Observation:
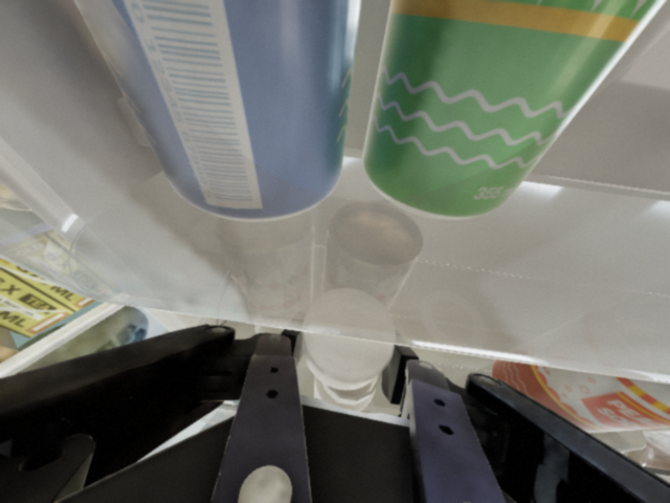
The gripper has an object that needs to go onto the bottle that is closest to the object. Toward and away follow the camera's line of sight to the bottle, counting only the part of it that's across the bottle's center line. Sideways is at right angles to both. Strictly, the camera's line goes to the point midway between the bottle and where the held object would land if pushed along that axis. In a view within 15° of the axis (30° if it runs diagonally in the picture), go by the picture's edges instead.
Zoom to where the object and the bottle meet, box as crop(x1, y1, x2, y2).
crop(260, 280, 410, 430)
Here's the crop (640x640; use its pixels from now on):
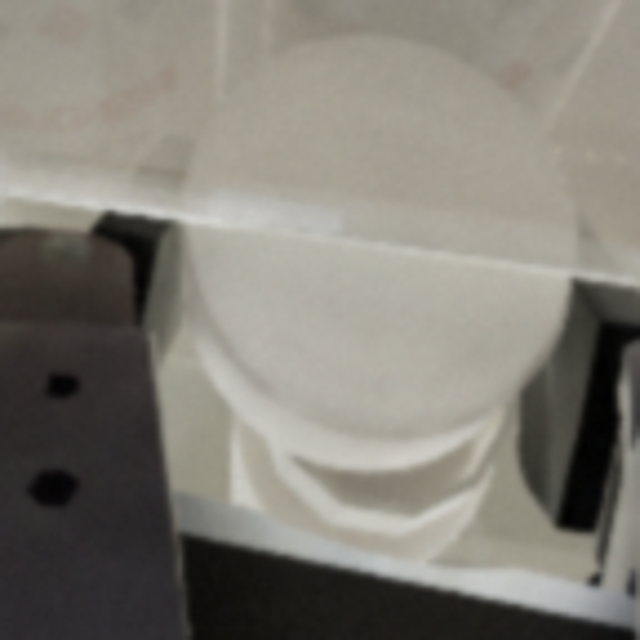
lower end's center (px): [361, 262]
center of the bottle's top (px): [389, 361]
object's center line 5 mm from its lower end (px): [366, 248]
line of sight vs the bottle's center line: 18 degrees
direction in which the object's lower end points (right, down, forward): [-0.09, 0.63, 0.77]
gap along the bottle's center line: 31.2 mm
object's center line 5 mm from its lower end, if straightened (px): [366, 246]
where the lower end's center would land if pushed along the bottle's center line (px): [334, 342]
